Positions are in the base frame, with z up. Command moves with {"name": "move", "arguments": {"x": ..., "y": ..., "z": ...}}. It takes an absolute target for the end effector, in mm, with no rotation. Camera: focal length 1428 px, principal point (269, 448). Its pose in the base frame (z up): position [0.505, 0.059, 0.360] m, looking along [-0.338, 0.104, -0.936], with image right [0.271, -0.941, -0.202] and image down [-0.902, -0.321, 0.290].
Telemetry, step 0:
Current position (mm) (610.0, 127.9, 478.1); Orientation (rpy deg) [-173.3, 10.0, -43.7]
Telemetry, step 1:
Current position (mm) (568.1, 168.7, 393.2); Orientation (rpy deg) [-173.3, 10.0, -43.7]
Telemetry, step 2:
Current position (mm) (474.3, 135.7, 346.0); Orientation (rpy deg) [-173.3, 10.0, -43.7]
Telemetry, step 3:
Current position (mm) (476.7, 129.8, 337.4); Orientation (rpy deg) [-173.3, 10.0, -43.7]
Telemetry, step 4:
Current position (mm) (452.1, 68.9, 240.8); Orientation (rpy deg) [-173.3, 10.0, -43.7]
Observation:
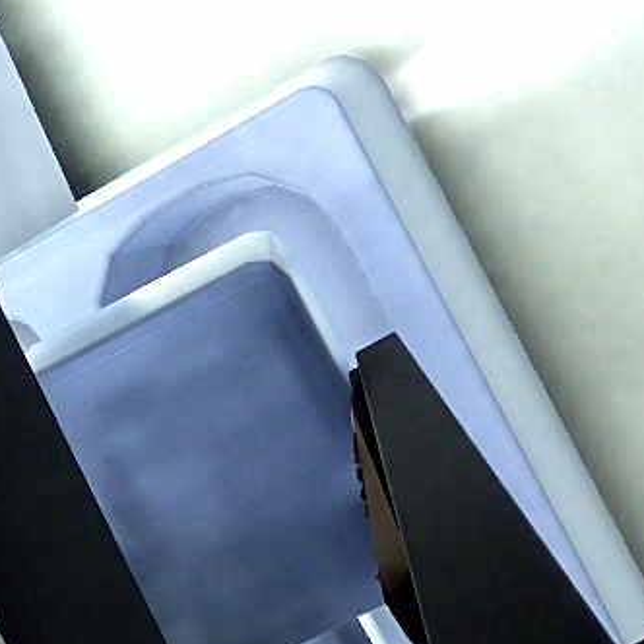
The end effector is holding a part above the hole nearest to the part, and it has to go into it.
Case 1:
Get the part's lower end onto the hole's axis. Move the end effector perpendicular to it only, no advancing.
{"name": "move", "arguments": {"x": 442.2, "y": 79.2, "z": 240.8}}

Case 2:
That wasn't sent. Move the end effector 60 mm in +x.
{"name": "move", "arguments": {"x": 512.1, "y": 68.9, "z": 240.8}}

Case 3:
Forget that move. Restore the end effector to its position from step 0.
{"name": "move", "arguments": {"x": 610.0, "y": 127.9, "z": 478.1}}
